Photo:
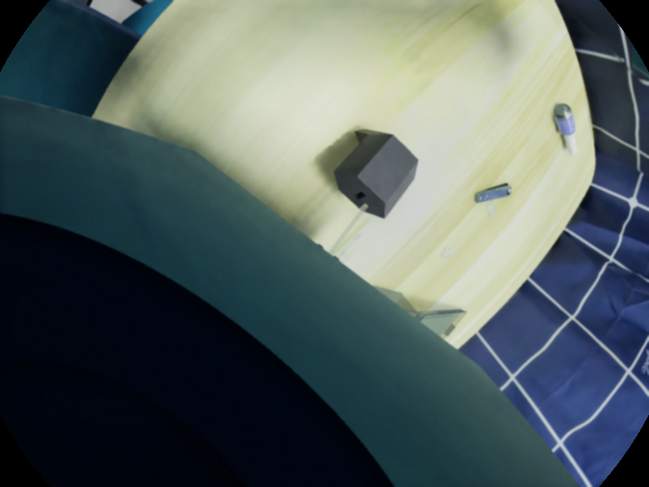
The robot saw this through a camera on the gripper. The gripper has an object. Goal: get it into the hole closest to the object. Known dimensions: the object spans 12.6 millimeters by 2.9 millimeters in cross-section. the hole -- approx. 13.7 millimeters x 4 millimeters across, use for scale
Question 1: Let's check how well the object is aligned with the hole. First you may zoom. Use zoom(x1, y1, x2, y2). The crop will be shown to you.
zoom(290, 160, 390, 260)
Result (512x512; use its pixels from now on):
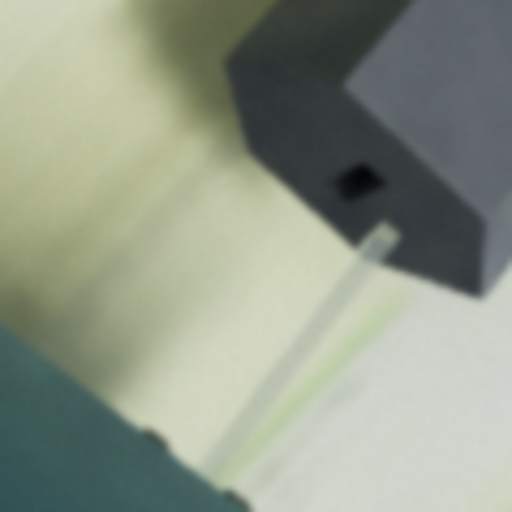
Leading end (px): (386, 234)
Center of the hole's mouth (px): (355, 183)
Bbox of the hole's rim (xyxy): [325, 162, 388, 202]
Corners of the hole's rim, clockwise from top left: (325, 182), (363, 162), (388, 184), (348, 202)
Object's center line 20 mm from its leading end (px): (289, 362)
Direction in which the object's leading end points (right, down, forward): [0.61, -0.79, 0.00]
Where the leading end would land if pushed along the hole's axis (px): (398, 218)
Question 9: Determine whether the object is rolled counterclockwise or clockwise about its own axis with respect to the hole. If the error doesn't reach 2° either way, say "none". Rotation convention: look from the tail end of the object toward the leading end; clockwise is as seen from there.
Counterclockwise
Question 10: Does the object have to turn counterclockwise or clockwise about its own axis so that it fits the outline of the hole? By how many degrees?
11° clockwise
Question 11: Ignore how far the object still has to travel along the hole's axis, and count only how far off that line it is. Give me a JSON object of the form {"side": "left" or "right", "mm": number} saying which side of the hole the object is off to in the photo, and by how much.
{"side": "right", "mm": 6.9}
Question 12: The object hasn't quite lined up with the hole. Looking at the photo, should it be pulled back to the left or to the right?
It should be pulled back to the left.
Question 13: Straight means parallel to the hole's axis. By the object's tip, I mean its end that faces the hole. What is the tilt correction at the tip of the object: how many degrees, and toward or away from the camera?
8° away from the camera
